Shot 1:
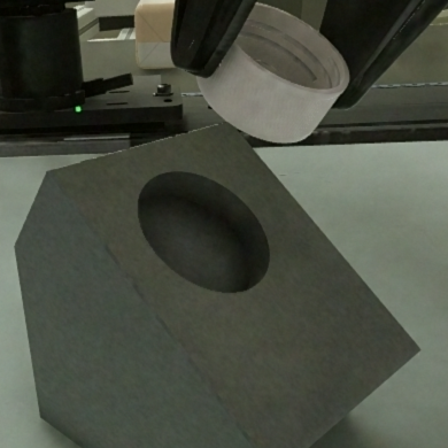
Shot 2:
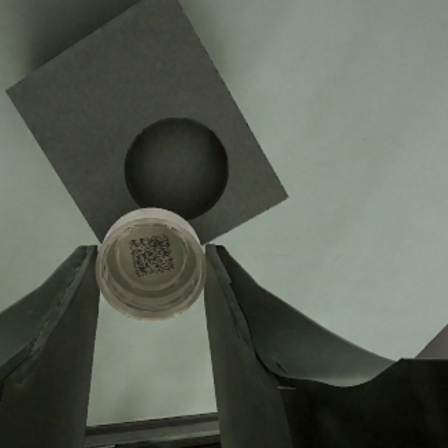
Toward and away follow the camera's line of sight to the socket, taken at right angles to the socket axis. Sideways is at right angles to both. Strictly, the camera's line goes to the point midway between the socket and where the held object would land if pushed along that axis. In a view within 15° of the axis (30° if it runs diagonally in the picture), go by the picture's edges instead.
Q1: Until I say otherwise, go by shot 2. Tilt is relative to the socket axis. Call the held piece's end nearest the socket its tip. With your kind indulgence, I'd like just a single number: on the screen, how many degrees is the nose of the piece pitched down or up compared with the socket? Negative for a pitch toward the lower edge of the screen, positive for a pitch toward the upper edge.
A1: +4°

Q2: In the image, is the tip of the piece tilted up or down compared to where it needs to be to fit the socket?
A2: up

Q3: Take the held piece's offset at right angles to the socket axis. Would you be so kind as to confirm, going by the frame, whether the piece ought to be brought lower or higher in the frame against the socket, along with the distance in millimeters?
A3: Higher, 23 mm

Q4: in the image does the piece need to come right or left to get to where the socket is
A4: right

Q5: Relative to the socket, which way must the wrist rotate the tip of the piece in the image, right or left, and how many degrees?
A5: Right, 3 degrees
